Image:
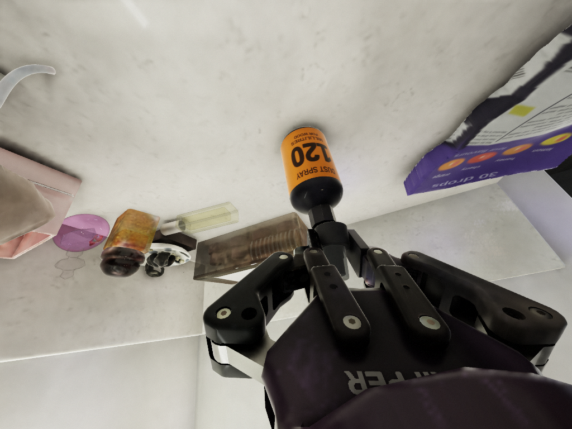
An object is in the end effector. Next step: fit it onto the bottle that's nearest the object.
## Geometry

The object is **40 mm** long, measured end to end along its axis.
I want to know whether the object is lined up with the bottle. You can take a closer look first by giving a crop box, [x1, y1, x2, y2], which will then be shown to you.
[280, 190, 380, 290]
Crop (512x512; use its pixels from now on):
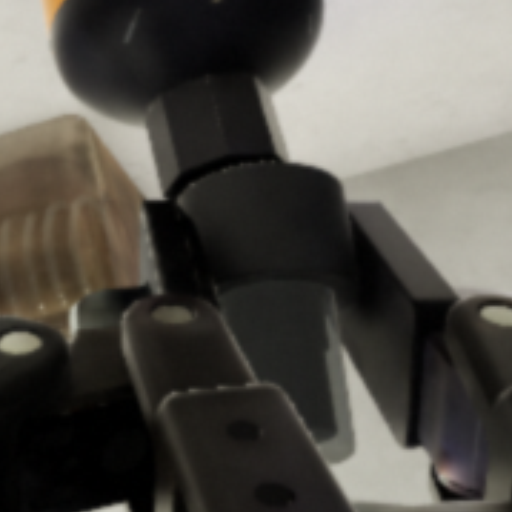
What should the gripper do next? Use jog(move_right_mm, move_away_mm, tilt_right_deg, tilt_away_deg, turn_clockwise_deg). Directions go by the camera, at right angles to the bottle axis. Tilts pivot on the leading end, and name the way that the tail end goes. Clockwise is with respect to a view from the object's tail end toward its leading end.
jog(-4.1, -1.8, 7, 3, 0)
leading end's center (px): x=258, y=198
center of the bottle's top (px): x=226, y=183
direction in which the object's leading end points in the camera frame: [-0.02, -0.87, 0.50]
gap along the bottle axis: 3 mm
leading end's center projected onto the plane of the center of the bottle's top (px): x=253, y=180
